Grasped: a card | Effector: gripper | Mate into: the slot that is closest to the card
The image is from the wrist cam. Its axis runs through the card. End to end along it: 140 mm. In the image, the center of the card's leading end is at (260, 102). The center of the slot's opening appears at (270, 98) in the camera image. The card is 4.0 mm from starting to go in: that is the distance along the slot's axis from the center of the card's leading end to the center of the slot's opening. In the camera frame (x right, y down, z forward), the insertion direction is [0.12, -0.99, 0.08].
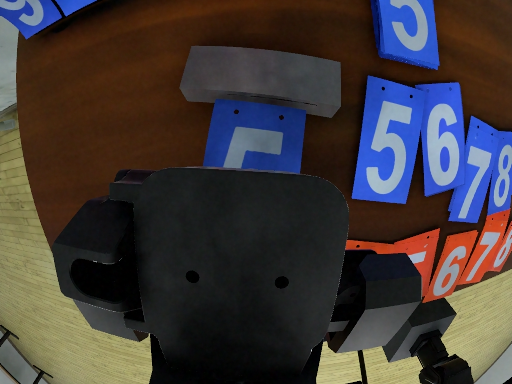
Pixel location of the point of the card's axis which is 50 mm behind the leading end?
(253, 158)

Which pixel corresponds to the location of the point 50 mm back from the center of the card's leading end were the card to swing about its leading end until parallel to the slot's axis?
(253, 158)

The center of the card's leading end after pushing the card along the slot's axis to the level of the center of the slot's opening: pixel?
(261, 98)

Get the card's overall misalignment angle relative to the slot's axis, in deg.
1°
